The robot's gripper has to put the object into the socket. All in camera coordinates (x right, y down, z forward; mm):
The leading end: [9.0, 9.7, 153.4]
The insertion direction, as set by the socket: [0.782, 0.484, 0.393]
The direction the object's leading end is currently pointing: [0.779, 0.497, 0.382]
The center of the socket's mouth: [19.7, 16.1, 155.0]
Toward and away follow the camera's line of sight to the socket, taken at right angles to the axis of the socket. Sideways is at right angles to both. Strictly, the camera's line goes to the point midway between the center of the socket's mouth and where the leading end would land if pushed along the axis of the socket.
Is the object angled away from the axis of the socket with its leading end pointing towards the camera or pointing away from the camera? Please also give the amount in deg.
towards, 1 degree
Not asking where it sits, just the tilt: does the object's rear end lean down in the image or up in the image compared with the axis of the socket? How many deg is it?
up, 1 degree
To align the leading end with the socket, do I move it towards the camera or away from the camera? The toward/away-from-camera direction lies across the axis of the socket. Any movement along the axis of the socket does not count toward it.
towards
